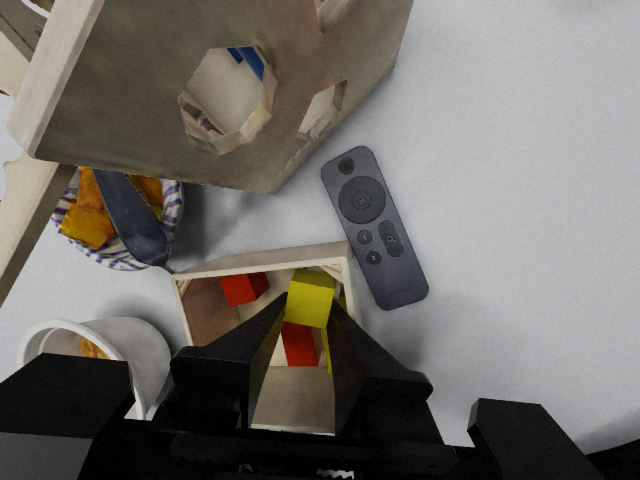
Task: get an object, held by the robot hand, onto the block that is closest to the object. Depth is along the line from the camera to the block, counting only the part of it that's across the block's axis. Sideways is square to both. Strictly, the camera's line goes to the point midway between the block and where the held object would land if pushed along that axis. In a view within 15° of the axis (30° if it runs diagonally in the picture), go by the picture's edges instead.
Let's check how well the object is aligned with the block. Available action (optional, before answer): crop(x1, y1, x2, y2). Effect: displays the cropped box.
crop(270, 230, 370, 330)
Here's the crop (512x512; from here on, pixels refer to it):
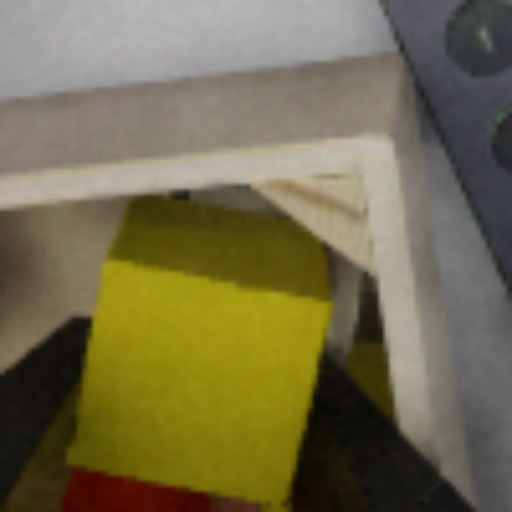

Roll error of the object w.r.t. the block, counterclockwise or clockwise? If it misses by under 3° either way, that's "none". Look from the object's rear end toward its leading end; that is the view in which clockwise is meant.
none

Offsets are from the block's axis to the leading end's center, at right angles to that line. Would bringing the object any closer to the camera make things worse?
No

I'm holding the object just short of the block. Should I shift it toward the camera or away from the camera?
I should shift it toward the camera.

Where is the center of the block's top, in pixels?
x=265, y=284

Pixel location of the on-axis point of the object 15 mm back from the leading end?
x=203, y=341

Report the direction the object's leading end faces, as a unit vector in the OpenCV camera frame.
[0.02, -0.19, 0.98]

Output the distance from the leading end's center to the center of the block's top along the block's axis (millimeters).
3.0 mm

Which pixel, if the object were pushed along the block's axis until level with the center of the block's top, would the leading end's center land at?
x=214, y=287

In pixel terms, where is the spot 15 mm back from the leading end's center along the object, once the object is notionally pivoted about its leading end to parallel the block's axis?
x=186, y=339
